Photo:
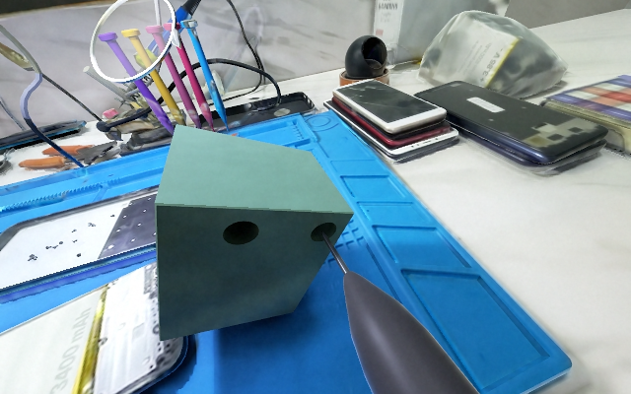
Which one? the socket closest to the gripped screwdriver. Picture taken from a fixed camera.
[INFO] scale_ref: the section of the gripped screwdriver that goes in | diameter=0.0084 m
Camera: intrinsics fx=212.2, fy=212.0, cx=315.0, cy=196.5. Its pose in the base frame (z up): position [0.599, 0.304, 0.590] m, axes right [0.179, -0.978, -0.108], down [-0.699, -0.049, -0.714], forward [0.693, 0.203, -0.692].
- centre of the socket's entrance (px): (323, 232)
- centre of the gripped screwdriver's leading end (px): (321, 232)
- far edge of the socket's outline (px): (327, 239)
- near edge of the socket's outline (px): (319, 224)
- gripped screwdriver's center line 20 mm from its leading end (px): (344, 267)
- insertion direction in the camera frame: [-0.35, -0.62, 0.70]
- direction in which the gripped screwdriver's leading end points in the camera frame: [-0.29, -0.36, 0.89]
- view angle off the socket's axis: 55°
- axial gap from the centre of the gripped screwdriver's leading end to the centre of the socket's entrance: 0.7 mm
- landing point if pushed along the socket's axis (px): (321, 230)
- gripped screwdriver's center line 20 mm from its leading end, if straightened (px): (346, 280)

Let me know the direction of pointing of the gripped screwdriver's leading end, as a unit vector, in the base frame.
[0.81, 0.48, -0.32]

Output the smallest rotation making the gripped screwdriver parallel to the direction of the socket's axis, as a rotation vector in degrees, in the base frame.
[10, -16, 1]

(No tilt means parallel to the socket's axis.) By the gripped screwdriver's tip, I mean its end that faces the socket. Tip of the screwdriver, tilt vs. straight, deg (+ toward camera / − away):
-19°

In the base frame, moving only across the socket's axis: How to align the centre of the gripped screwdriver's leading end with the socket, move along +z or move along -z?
-z

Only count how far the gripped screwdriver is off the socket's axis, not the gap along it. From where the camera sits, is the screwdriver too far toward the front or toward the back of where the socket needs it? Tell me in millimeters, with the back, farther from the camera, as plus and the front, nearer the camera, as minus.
-1.6 mm

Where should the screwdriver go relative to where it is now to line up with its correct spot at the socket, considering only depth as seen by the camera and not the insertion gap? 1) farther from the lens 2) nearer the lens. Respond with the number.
1

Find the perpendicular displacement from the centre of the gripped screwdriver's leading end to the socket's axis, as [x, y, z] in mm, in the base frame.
[0.5, -0.8, -1.4]
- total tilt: 19°
